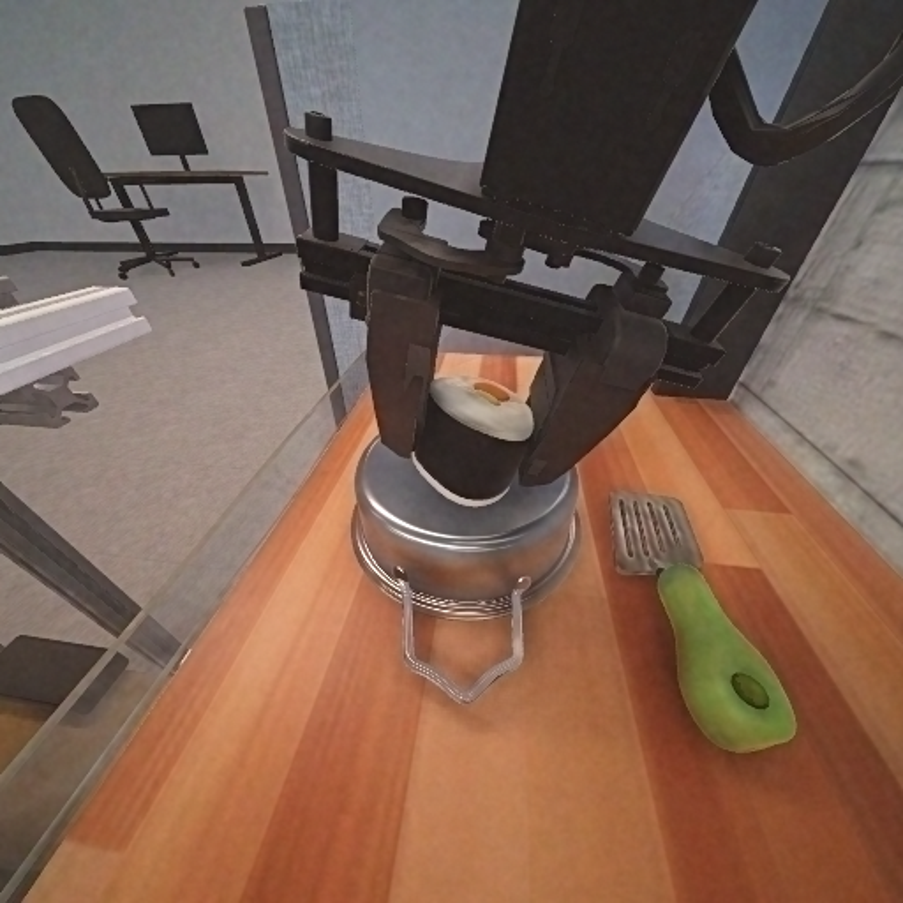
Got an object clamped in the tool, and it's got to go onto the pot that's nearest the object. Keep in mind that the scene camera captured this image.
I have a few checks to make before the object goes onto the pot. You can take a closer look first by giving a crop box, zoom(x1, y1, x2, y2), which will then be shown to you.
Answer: zoom(220, 380, 670, 830)
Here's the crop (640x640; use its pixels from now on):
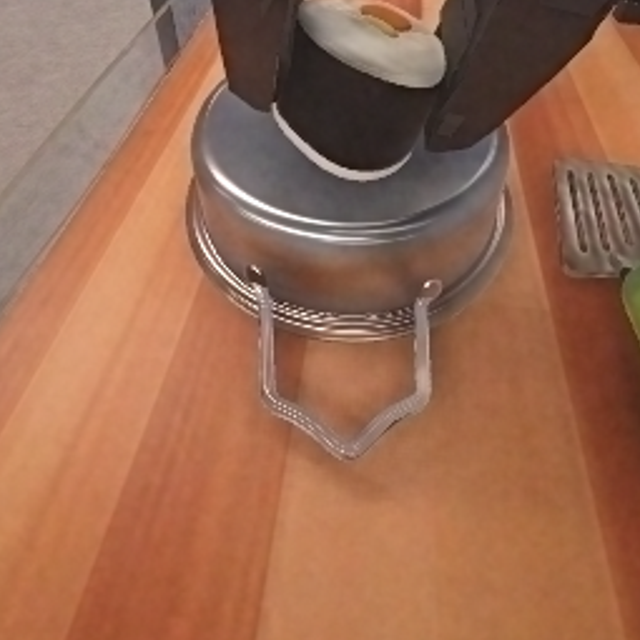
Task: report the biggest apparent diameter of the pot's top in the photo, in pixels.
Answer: 308 px
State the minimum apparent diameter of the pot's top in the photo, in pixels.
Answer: 198 px
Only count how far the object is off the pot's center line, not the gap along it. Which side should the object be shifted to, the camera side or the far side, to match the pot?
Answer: The far side, 16 mm.
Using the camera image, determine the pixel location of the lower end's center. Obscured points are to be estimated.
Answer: (343, 124)
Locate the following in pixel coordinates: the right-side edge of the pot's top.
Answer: (500, 112)
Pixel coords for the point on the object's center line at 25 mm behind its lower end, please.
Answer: (374, 32)
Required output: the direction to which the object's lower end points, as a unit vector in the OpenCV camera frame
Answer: [-0.24, 0.79, 0.56]
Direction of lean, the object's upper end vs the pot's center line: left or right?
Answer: right
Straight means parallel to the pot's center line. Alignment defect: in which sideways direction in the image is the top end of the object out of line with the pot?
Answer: Right
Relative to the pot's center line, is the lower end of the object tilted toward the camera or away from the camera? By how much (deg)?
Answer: toward, 4 deg
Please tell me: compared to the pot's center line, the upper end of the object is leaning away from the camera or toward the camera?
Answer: away
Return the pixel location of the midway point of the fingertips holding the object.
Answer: (354, 82)
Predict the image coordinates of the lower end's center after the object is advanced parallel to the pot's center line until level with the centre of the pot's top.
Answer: (343, 151)
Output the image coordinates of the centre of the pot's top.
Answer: (348, 110)
